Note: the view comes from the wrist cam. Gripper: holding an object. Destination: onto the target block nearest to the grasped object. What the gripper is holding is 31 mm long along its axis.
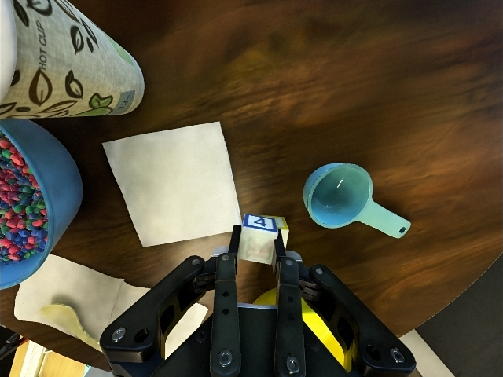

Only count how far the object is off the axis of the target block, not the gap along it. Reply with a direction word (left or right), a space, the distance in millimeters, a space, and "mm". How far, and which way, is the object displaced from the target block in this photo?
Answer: left 13.4 mm

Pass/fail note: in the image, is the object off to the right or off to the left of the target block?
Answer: Off to the left

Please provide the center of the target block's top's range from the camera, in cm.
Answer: 19.8 cm

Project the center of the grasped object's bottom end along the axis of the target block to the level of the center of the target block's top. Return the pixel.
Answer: [257, 228]

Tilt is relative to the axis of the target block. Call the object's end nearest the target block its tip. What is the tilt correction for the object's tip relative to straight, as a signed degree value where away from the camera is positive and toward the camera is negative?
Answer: -5°

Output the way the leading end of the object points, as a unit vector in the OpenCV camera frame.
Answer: [0.03, -0.21, 0.98]

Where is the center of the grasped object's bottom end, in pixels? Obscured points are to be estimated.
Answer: [257, 230]

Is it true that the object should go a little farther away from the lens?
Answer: Yes

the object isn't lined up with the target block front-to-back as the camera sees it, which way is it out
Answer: forward, toward the camera

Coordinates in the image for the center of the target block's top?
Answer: [272, 241]

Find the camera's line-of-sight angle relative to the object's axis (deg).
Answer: 25

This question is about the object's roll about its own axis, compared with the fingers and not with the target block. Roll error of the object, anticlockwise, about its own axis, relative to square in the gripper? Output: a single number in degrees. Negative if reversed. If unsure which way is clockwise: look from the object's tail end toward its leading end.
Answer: -6

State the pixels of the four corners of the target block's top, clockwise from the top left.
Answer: [259, 227], [289, 229], [284, 255], [256, 252]

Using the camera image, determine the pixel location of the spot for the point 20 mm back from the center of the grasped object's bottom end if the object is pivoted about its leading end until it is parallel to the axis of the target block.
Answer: [258, 241]

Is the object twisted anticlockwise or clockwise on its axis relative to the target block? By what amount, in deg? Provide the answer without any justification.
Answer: 4° clockwise

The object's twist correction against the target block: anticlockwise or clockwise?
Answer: The twist correction is anticlockwise.

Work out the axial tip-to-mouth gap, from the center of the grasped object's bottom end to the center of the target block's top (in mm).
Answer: 2.3
